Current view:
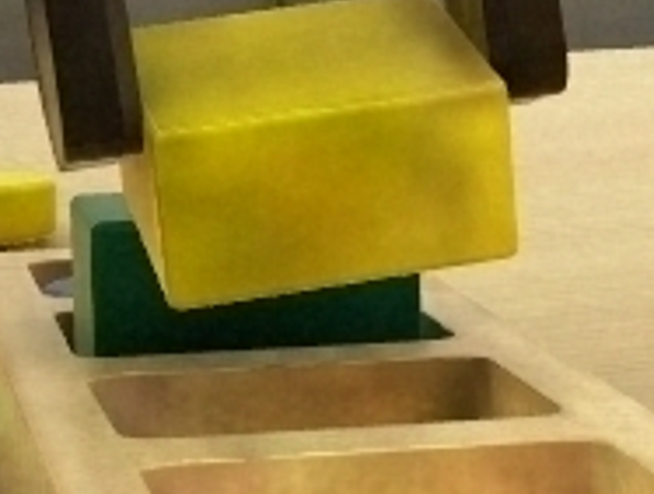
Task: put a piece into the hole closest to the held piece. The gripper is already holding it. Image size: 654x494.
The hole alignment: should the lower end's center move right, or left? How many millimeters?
0.3 mm left
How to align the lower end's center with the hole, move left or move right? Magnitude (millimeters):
0.3 mm left
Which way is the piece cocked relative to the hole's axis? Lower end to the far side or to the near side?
far side
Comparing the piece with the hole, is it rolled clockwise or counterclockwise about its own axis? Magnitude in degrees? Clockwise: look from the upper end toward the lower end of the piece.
1.4° counterclockwise
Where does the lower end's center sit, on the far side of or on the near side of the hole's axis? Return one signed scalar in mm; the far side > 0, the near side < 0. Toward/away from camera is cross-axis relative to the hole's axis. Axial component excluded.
0.4
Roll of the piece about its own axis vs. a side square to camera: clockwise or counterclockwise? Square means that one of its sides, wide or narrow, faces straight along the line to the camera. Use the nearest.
counterclockwise
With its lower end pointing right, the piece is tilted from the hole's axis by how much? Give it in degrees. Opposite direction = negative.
3.7
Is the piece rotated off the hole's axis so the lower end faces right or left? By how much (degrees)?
3.7° right
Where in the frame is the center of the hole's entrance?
(316, 393)
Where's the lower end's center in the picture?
(315, 227)
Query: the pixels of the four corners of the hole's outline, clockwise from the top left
(83, 375), (486, 353), (572, 414), (118, 441)
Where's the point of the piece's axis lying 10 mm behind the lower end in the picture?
(305, 125)
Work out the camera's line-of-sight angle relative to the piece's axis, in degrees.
69.6
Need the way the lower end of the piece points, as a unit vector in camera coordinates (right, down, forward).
[0.07, 0.94, 0.33]
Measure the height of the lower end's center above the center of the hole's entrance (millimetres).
15.4
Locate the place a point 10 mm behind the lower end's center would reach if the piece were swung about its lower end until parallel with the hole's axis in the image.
(312, 120)
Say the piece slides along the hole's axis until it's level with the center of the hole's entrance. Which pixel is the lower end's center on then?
(320, 393)
